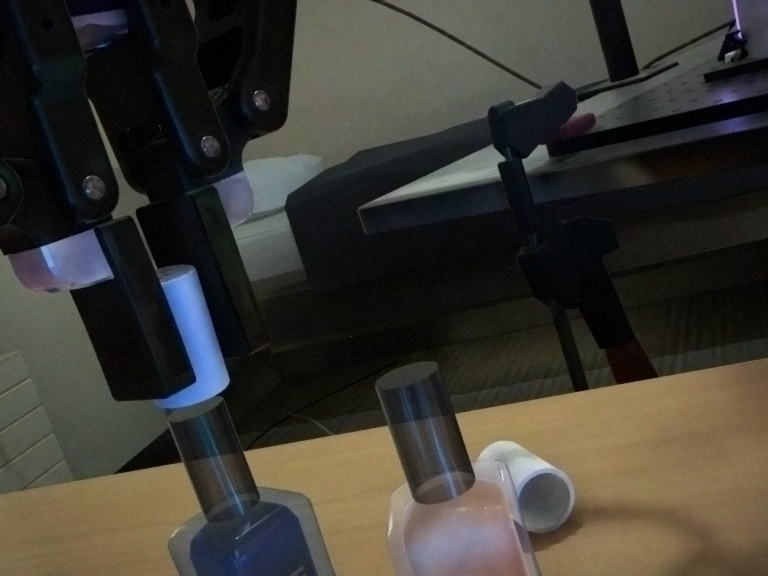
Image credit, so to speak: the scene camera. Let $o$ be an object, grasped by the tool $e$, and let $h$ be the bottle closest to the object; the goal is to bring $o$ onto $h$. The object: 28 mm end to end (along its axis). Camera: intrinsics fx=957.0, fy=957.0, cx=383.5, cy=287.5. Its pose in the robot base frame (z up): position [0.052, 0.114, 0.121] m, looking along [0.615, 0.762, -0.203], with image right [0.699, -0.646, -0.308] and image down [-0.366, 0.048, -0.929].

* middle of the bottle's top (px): (194, 408)
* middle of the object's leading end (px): (192, 391)
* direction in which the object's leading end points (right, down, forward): [0.22, 0.93, 0.28]
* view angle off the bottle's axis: 75°
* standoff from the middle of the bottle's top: 3 mm
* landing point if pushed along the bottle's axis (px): (197, 405)
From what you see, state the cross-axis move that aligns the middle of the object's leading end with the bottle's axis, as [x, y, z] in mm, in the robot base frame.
[-1.5, -1.1, 0.0]
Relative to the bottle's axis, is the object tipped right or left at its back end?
right
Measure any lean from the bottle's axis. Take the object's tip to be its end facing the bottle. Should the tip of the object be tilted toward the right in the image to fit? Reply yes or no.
yes
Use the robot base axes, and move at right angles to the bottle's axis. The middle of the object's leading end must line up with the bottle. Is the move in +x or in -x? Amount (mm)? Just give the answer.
-x, 2 mm
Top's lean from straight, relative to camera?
6° toward the camera.
